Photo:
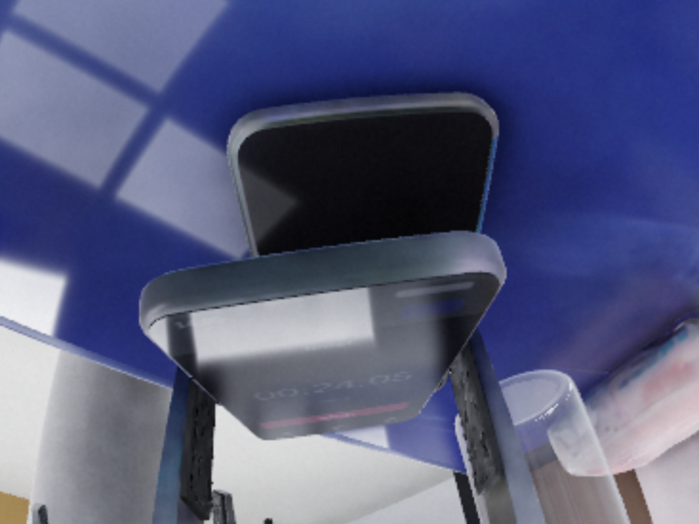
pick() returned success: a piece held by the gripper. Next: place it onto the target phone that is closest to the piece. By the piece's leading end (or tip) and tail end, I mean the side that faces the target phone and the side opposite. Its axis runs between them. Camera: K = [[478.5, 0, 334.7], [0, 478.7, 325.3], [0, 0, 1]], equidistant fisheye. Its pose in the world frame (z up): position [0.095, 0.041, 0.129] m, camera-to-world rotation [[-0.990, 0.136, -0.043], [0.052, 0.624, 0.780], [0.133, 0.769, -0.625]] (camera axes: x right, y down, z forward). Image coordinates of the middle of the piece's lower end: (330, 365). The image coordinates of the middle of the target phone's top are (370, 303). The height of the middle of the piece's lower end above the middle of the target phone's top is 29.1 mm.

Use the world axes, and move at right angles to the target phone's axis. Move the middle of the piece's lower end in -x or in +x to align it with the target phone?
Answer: -x

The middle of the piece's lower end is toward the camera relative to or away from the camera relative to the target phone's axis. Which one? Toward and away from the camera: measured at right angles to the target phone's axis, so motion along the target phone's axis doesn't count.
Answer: toward

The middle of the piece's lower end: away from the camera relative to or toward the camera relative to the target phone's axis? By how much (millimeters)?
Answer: toward, 6.8 mm

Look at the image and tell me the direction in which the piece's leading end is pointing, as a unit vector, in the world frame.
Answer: [0.00, -0.28, -0.96]

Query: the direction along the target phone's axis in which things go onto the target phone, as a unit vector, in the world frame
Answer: [0.00, 0.00, -1.00]

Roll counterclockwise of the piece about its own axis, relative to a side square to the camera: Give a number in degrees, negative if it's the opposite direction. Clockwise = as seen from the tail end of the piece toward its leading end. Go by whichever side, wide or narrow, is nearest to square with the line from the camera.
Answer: -0.5

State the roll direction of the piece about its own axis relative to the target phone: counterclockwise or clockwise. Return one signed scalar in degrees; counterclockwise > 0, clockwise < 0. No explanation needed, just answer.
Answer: 0.7

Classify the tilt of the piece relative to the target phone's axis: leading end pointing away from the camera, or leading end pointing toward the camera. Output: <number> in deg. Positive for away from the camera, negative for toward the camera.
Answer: -16.2

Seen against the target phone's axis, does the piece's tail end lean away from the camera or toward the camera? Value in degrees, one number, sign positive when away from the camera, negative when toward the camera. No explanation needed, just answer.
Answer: 16.2

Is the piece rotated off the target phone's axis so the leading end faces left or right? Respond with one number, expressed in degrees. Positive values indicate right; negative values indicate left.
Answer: 1.7

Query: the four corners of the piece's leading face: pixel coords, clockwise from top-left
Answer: (125, 274), (507, 222), (413, 401), (257, 423)

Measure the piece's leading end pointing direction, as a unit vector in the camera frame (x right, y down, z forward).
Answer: [-0.14, -0.91, 0.38]

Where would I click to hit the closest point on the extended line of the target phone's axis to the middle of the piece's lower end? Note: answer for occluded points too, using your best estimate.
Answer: (385, 366)

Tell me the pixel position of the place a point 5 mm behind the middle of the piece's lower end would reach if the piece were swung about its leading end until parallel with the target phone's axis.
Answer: (332, 378)

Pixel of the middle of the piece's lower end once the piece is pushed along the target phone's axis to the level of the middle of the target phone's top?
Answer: (320, 301)
